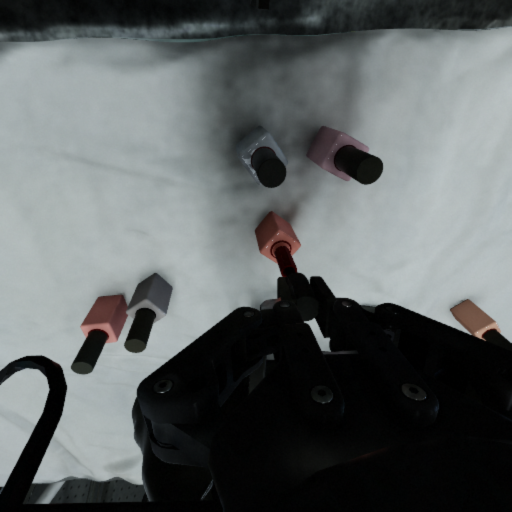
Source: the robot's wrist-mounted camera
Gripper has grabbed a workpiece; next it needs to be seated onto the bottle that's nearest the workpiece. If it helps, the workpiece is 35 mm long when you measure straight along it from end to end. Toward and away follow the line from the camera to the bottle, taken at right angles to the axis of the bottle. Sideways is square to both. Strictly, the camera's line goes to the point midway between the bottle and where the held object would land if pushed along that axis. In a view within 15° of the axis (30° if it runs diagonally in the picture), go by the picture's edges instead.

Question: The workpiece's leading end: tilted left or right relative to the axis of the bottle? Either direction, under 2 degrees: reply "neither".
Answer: neither

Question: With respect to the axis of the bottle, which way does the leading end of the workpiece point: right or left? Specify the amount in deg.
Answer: 0 degrees

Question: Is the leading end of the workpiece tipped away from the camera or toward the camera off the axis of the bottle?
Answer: away

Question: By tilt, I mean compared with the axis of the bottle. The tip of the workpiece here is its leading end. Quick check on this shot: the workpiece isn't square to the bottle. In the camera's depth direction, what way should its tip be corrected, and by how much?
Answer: Toward the camera, 14°

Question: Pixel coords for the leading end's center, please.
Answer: [295, 283]

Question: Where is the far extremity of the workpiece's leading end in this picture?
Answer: [299, 293]

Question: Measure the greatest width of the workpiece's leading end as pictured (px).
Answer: 24

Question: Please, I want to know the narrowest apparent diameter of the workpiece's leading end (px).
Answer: 22

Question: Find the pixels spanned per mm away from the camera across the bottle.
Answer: 1.1

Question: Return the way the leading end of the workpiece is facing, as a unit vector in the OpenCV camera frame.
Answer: [-0.02, -0.33, 0.95]

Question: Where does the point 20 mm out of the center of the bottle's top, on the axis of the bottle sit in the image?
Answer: [295, 288]

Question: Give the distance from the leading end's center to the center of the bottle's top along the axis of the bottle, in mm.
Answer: 14

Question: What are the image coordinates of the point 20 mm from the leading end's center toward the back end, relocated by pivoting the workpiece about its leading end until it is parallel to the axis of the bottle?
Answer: [303, 302]

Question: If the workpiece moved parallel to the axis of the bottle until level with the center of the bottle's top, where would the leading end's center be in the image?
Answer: [291, 271]
